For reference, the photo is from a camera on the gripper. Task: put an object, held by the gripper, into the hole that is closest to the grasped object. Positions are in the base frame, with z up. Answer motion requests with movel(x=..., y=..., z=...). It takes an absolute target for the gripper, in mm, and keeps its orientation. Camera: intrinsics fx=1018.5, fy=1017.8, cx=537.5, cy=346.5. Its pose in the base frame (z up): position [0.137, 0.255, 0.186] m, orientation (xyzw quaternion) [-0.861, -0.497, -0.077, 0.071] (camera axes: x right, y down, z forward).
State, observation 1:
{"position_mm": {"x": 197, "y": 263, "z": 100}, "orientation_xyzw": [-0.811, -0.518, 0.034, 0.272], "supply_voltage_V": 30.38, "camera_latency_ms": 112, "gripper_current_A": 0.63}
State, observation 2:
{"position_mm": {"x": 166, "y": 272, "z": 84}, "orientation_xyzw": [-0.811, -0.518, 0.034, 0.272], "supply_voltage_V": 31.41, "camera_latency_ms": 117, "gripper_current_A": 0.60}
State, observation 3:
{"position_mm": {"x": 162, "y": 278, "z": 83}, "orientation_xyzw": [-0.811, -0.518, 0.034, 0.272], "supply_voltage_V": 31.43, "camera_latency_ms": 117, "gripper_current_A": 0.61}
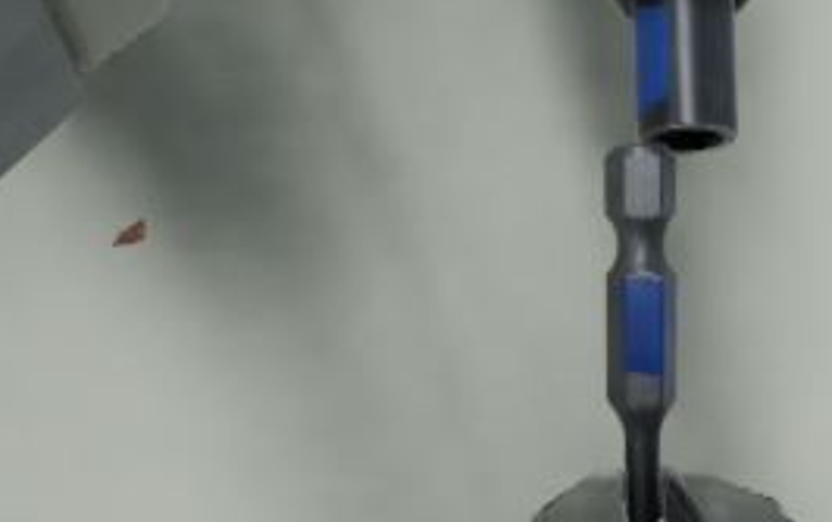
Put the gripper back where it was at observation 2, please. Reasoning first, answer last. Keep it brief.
Now at {"x": 162, "y": 278, "z": 83}
Move by {"x": 4, "y": -6, "z": 1}
x: 162 + 4 = 166
y: 278 - 6 = 272
z: 83 + 1 = 84
Answer: movel(x=166, y=272, z=84)
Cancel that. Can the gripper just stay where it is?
movel(x=162, y=278, z=83)
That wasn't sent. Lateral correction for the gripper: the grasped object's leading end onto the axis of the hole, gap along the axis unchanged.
movel(x=165, y=283, z=81)
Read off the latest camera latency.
117 ms
